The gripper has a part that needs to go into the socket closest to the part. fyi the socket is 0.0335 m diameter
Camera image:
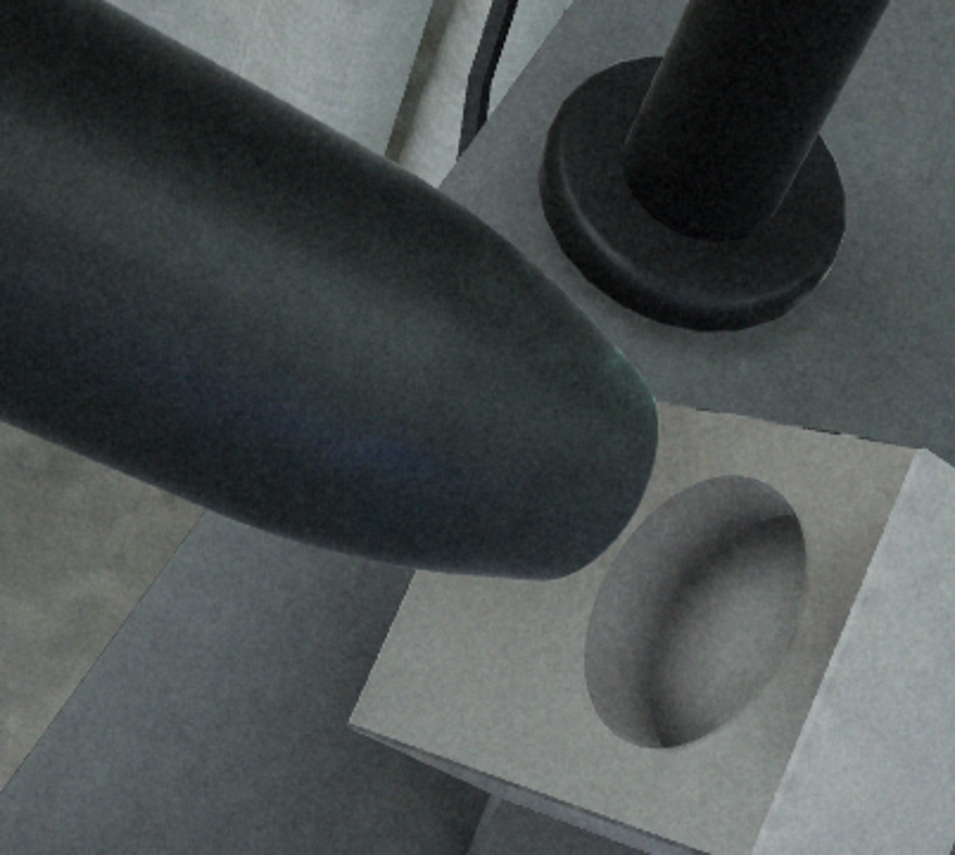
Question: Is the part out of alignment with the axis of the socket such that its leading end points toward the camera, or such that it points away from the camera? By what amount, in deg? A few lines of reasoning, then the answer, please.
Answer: If it were straight, the part would be seen about 52° from end-on
It's seen about 55° from end-on
Its back end leans 55 - 52 = 3° away from the camera, so its leading end points toward the camera
Final answer: 3° toward
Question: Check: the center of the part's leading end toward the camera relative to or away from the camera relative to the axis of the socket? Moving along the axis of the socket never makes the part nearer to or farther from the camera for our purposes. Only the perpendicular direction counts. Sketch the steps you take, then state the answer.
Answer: Leading end at (586, 475), socket at (692, 609)
Gap along the axis ≈ 25.2 mm
Pushed straight in, it lands at (738, 564)
Its miss has a component of 17.3 px toward the camera
Scale that way ≈ 5.8 px/mm
Offset = 17.3 / 5.8 = 3.0 mm
Final answer: toward
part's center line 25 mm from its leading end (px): (406, 387)
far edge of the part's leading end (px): (529, 443)
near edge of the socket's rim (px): (779, 661)
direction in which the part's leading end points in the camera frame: [0.70, 0.37, 0.61]
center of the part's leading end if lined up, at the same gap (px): (539, 523)
